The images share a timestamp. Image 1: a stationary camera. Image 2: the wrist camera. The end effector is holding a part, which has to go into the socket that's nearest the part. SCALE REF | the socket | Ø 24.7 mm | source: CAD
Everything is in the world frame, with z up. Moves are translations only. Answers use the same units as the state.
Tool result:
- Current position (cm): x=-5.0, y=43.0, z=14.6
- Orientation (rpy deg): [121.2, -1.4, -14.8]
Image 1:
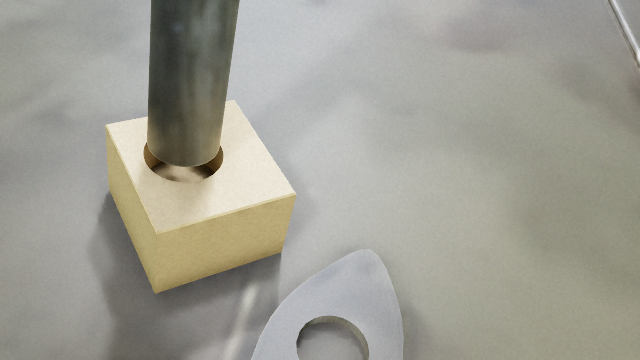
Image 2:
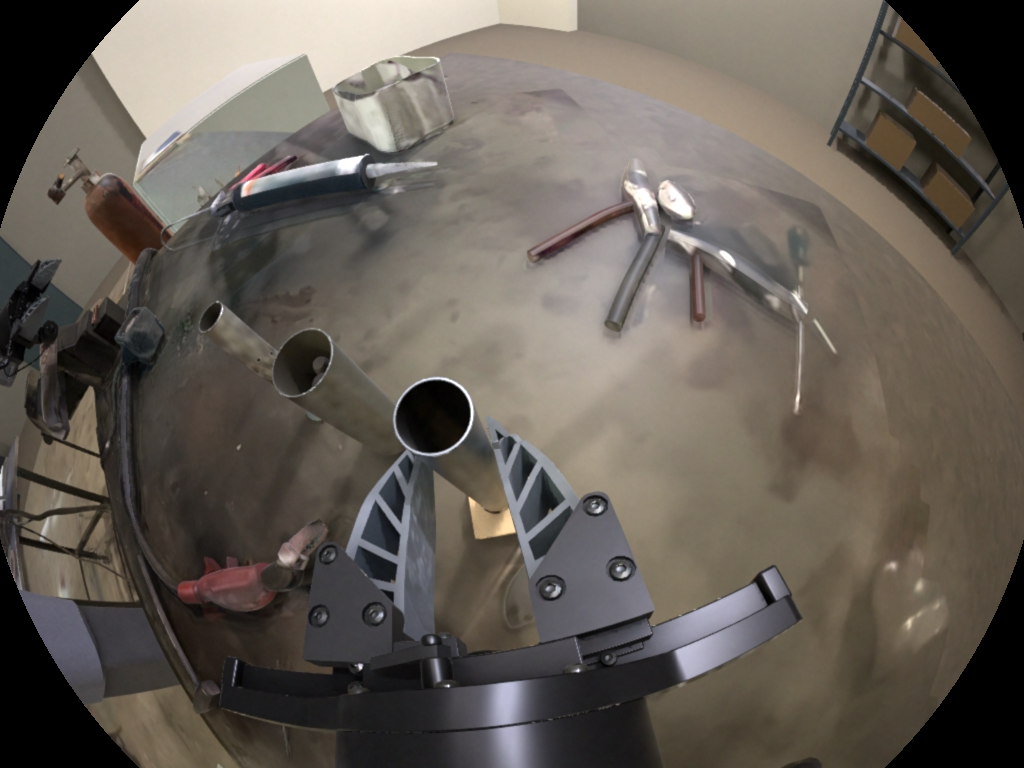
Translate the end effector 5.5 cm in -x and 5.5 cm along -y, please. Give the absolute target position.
x=-10.5, y=37.5, z=14.6
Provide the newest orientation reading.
[121.2, -1.4, -14.8]
